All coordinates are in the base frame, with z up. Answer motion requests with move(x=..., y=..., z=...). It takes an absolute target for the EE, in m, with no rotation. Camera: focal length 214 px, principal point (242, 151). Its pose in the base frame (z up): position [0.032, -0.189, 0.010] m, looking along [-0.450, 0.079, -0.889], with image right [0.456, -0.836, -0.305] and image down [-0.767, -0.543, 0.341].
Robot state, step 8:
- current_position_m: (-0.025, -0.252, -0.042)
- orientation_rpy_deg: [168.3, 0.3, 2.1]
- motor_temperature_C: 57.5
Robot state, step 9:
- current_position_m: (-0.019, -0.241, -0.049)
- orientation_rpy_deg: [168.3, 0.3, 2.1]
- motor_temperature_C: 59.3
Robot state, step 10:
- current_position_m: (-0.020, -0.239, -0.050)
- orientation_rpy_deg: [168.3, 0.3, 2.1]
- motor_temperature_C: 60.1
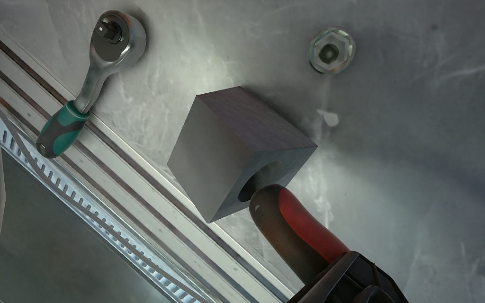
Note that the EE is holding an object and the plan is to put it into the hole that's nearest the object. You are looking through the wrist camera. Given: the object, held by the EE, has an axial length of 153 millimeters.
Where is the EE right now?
(-0.020, -0.239, -0.050)
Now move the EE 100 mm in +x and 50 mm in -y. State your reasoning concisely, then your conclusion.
Now at (-0.020, -0.239, -0.050)
Move by (0.100, -0.050, 0.000)
x: -0.020 + 0.100 = 0.080
y: -0.239 - 0.050 = -0.289
z: -0.050 + 0.000 = -0.050
Answer: move(x=0.080, y=-0.289, z=-0.050)
